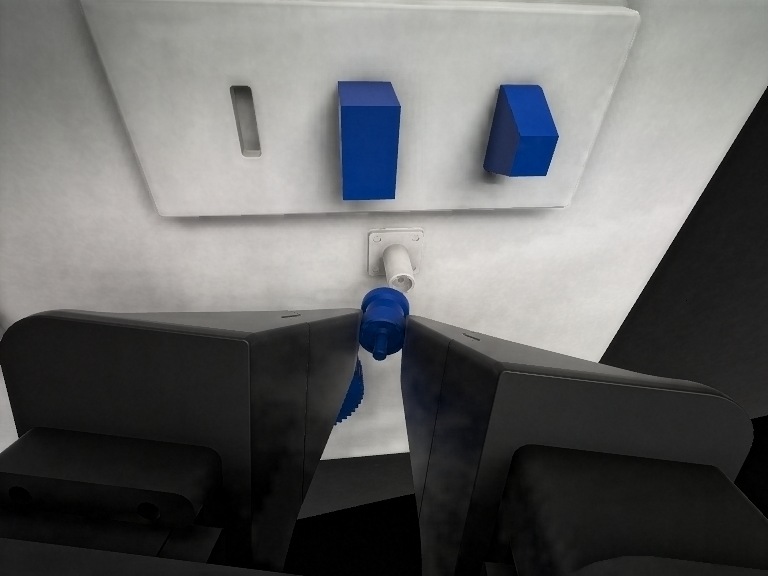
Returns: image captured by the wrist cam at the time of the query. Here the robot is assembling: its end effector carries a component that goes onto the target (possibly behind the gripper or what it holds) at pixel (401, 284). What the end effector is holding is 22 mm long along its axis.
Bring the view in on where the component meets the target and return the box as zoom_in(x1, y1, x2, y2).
zoom_in(300, 230, 470, 400)
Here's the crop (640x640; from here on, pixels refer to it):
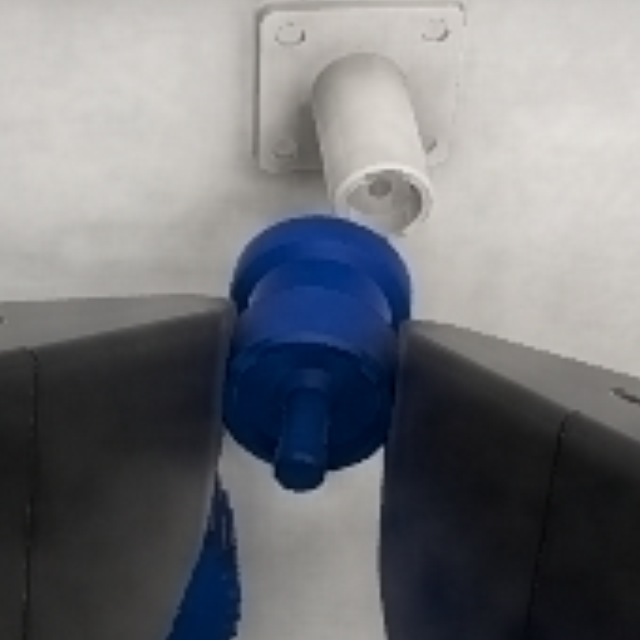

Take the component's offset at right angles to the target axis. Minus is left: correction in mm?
6 mm

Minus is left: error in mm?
-6 mm

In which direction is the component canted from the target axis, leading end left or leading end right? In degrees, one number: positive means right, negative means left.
9.5

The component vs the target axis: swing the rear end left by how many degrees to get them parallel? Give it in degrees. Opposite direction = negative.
-9.5

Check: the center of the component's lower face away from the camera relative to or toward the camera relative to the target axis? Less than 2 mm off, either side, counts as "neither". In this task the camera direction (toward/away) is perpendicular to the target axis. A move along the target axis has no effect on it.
Away

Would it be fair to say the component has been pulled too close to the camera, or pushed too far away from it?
pushed

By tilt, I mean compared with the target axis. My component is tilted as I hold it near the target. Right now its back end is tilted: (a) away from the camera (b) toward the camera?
b
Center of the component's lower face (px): [322, 286]
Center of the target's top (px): [383, 206]
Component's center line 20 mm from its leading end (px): [300, 459]
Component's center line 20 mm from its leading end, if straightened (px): [356, 487]
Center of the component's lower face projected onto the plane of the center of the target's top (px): [315, 243]
